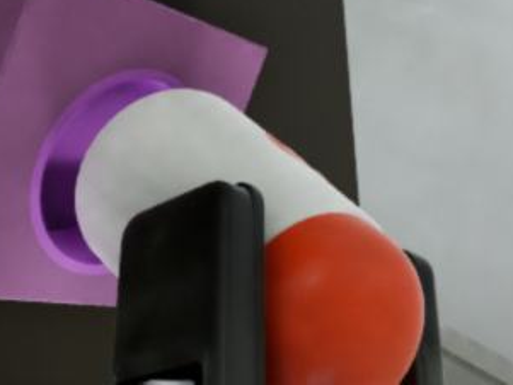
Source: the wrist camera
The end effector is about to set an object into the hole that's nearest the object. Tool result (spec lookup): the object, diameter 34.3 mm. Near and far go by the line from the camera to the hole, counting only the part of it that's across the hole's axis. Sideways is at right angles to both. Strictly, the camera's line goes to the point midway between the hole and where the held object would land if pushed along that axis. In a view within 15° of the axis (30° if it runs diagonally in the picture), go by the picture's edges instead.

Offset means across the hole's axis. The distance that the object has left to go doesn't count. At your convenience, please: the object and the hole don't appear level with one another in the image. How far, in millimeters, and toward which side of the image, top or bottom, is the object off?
Toward the top, 3 mm
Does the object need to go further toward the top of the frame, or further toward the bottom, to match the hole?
Further toward the bottom
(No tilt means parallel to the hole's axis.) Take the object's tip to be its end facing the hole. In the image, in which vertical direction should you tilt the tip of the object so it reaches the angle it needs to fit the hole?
Down
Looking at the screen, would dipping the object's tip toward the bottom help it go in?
Yes
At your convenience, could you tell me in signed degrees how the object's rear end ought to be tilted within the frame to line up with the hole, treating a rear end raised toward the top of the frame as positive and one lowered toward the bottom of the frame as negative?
+8°
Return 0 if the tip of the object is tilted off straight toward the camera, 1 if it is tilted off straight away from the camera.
1
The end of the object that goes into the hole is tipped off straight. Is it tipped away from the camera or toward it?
away
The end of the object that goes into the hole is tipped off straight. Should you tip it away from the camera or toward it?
toward
